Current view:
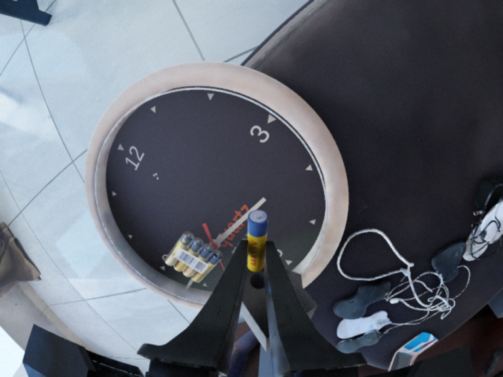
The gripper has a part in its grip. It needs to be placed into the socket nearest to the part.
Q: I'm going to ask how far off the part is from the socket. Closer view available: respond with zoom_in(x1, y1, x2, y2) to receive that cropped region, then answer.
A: zoom_in(220, 220, 320, 320)
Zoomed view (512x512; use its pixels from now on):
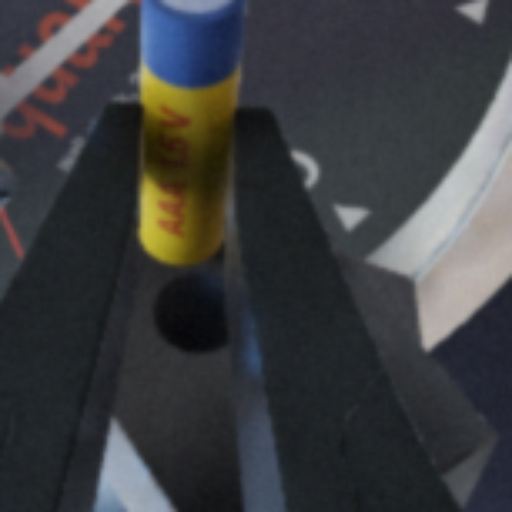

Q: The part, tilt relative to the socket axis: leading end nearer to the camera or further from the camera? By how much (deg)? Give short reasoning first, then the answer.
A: Leading end at (181, 232)
30 mm back along its center line: (190, 71)
If it were straight, that would be at (169, 86)
The difference has a component of 14.0 px further from the camera
At about 7.65 px/mm, that's 14.0 / 7.65 = 1.8 mm
Its rear end leans asin(1.8 / 30) = 3° that way, so its leading end points nearer to the camera
=> 3° nearer

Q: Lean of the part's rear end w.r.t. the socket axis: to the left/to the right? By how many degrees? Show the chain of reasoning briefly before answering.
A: Leading end at (181, 232)
30 mm back along its center line: (190, 71)
If it were straight, that would be at (169, 86)
The difference has a component of 22.1 px to the right
At about 9.69 px/mm, that's 22.1 / 9.69 = 2.3 mm
Its rear end leans asin(2.3 / 30) = 4° that way, so its leading end points to the left
=> 4° right

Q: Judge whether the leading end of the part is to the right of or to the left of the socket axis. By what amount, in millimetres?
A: 1.4 mm left

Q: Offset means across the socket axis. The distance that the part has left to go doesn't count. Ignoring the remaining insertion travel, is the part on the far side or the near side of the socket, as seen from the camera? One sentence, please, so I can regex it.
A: It is on the far side.

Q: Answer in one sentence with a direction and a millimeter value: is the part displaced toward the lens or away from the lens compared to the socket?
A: It is displaced 9.7 mm away from the lens.
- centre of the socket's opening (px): (199, 311)
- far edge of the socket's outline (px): (196, 271)
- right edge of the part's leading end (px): (223, 231)
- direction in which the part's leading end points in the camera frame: [-0.02, 0.79, 0.61]
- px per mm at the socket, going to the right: 8.4
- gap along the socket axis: 2.7 mm
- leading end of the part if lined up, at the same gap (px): (198, 301)
